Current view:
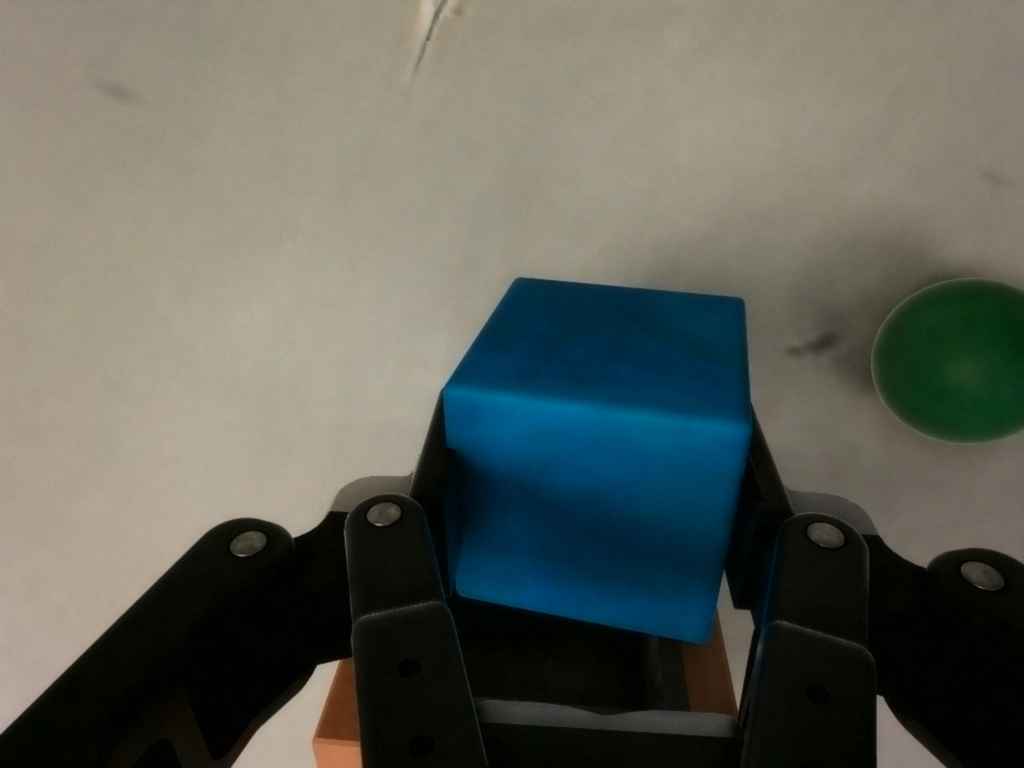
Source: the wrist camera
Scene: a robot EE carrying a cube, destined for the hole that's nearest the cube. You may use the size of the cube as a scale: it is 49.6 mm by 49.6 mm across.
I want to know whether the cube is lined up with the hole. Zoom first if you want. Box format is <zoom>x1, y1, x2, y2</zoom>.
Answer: <zoom>290, 148, 910, 768</zoom>
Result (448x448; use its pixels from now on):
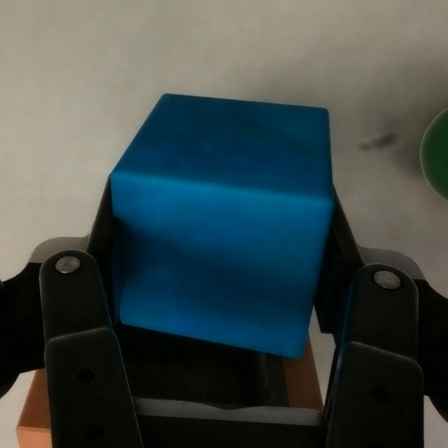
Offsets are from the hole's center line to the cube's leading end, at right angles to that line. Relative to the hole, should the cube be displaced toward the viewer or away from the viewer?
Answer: Toward the viewer
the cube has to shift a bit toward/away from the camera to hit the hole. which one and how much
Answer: toward, 4.3 mm
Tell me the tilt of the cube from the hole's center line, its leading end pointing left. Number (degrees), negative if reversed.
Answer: -1
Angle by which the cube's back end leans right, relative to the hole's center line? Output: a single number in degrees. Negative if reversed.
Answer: -1
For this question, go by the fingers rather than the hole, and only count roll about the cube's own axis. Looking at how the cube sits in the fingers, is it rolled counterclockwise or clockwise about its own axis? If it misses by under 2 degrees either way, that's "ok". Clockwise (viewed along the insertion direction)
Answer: Clockwise
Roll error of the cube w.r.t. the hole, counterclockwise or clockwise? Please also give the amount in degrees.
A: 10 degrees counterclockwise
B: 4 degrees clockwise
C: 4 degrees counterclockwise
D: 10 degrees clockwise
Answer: D
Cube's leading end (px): (221, 280)
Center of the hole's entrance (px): (179, 324)
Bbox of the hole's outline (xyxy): [79, 263, 271, 407]
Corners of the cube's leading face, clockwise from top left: (162, 221), (305, 243), (302, 362), (119, 325)
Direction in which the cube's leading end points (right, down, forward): [0.01, 0.86, 0.51]
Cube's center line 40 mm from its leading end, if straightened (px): (231, 169)
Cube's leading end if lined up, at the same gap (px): (180, 286)
